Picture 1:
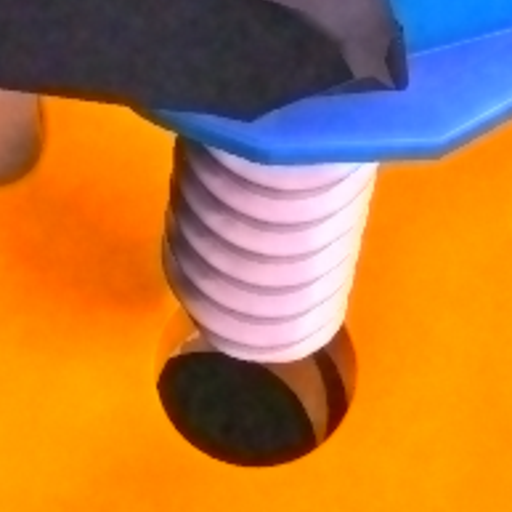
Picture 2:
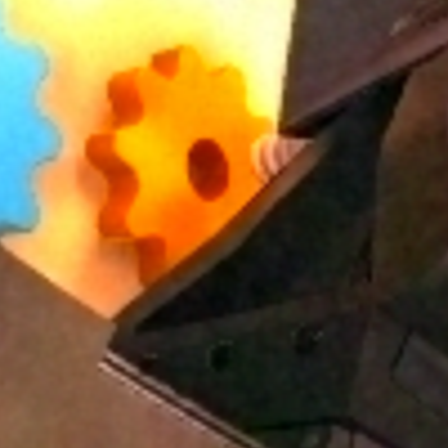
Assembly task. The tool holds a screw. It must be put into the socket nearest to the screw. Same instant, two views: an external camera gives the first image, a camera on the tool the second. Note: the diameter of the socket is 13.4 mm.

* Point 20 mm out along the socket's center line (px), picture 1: (267, 273)
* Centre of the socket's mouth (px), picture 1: (255, 369)
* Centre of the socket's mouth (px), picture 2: (208, 169)
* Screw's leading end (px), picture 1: (261, 293)
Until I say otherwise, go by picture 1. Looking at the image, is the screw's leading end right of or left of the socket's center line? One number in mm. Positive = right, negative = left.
-0.2
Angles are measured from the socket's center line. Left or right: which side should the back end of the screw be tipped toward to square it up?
Left
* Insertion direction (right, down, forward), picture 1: [-0.01, 0.29, 0.96]
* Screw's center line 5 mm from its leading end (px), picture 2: (284, 155)
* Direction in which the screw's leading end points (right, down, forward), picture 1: [-0.06, 0.43, 0.90]
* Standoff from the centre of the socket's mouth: 16.1 mm
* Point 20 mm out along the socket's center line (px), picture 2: (282, 156)
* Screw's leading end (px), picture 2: (267, 160)
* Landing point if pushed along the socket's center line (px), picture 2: (208, 170)
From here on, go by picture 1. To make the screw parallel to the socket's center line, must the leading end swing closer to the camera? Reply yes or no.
No
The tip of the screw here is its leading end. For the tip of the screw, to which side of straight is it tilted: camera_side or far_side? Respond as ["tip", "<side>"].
["tip", "camera_side"]
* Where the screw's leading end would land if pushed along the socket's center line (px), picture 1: (251, 369)
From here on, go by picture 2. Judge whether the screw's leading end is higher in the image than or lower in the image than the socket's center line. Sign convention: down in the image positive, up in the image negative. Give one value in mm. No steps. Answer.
+0.2
